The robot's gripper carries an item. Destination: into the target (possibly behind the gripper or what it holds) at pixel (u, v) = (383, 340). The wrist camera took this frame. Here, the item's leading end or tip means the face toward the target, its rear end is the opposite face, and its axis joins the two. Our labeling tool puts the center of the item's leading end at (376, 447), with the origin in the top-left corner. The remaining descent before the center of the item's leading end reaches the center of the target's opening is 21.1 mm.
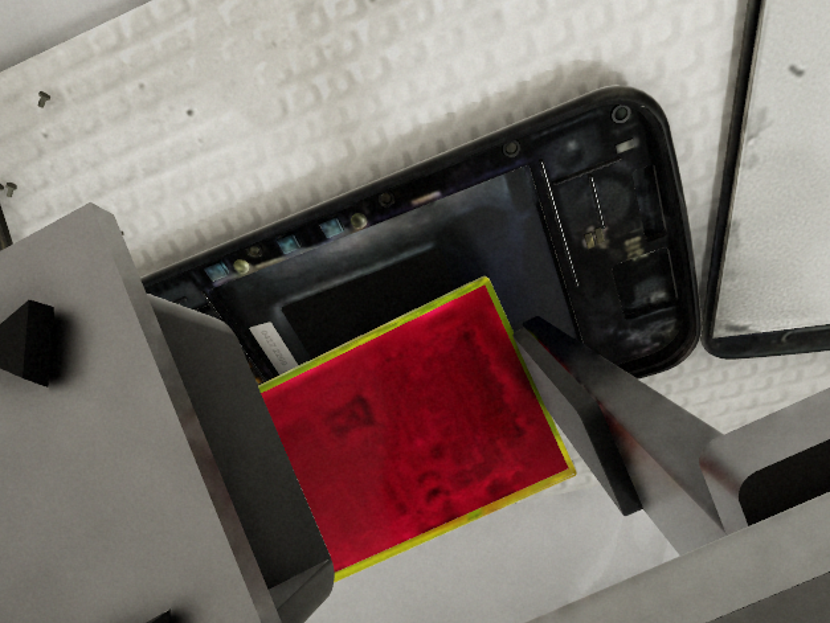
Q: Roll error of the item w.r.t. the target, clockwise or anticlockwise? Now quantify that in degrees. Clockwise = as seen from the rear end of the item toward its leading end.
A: 3° anticlockwise
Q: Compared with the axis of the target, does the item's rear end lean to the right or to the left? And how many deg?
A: 0°
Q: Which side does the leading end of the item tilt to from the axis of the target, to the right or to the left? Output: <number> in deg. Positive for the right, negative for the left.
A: 0
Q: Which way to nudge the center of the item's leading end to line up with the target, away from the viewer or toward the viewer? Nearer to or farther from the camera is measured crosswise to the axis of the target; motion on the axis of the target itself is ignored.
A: Toward
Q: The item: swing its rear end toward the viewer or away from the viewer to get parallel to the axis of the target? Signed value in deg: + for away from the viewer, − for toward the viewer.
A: 23
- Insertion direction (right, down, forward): [0.02, -0.62, 0.79]
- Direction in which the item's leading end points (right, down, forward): [-0.01, -0.26, 0.97]
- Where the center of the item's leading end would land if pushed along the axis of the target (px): (380, 387)
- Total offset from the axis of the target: 15 mm
